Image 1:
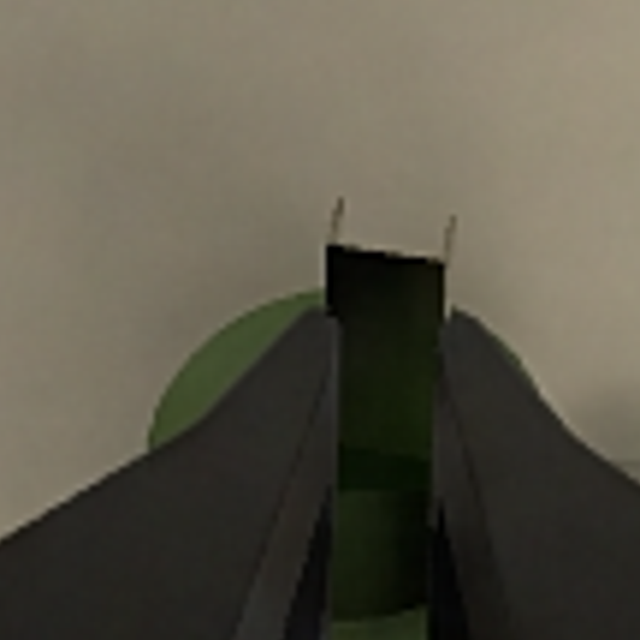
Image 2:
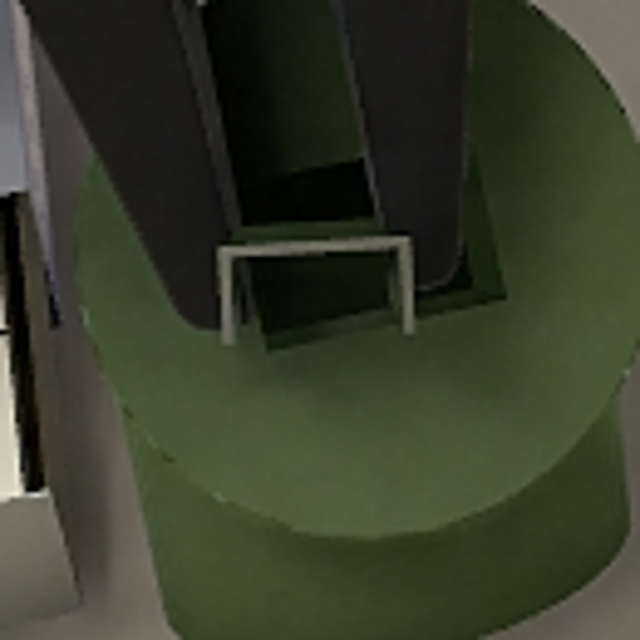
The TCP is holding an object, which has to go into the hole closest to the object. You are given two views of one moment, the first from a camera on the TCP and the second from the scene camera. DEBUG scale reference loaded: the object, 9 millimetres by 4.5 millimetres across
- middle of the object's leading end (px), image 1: (386, 429)
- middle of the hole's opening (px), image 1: (347, 442)
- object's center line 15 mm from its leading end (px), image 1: (389, 314)
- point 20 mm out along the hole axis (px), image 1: (330, 290)
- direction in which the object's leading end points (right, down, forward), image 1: [-0.01, 0.67, 0.74]
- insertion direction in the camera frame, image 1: [0.06, 0.66, 0.75]
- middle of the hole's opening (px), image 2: (370, 242)
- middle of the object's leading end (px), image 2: (316, 261)
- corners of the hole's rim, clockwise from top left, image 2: (231, 185), (471, 134), (507, 299), (266, 352)
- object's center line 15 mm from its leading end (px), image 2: (316, 276)
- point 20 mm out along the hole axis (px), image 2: (403, 252)
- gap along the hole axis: 1.4 mm
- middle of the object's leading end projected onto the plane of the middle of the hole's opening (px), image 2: (315, 260)
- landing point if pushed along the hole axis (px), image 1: (387, 439)

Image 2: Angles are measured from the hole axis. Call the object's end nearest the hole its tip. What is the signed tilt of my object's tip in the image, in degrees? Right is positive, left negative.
4°

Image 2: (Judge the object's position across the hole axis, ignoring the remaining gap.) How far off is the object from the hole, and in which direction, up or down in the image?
1.0 mm down

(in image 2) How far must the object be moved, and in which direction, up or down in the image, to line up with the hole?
1.0 mm up

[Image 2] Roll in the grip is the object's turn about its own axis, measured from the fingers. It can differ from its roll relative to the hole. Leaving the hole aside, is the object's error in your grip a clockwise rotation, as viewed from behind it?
Yes

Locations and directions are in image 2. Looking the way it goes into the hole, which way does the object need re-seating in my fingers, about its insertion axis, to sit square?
Counterclockwise

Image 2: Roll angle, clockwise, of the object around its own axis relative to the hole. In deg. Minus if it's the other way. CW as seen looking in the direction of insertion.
9

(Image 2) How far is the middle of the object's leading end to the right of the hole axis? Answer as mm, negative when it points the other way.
-3.2
